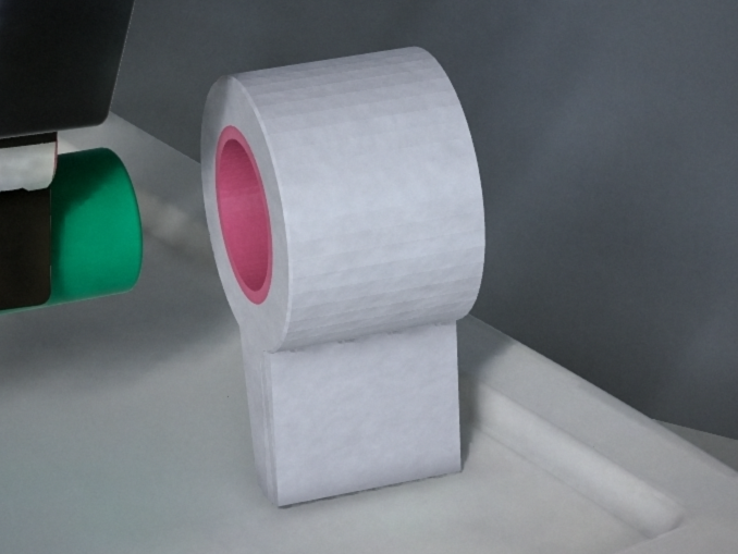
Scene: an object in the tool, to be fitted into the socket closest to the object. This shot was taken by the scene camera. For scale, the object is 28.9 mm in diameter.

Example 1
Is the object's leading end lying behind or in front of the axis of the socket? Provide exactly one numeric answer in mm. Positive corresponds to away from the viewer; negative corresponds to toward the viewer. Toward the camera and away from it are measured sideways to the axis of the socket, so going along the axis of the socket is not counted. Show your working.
Leading end at (119, 218), socket at (243, 215)
Gap along the axis ≈ 23.6 mm
Pushed straight in, it lands at (233, 200)
Its miss has a component of 6.8 px away from the viewer
Scale that way ≈ 1.4 px/mm
Offset = 6.8 / 1.4 = 4.9 mm
Answer: 4.9
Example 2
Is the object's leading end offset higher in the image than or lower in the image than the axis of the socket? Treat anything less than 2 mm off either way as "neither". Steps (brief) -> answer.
Leading end at (119, 218), socket at (243, 215)
Gap along the axis ≈ 23.6 mm
Pushed straight in, it lands at (233, 200)
Its miss has a component of 16.4 px toward the top of the picture
Scale that way ≈ 5.06 px/mm
Offset = 16.4 / 5.06 = 3.2 mm
Answer: higher
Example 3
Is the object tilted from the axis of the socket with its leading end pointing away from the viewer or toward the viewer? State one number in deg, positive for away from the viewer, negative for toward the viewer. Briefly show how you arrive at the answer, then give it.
If it were straight, the object would be seen about 76° from end-on
It's seen about 72° from end-on
Its tail end leans 76 - 72 = 4° toward the viewer, so its leading end points away from the viewer
Answer: 4
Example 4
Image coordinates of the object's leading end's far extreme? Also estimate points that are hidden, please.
(97, 222)
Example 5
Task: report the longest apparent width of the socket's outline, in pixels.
154
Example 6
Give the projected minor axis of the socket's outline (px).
43
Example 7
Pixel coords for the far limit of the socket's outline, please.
(222, 218)
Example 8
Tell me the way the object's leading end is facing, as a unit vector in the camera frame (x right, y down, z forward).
[0.91, -0.16, 0.38]
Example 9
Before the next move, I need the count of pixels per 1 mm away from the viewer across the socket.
1.4
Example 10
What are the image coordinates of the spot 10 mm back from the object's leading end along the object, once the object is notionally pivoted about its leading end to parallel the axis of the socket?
(70, 227)
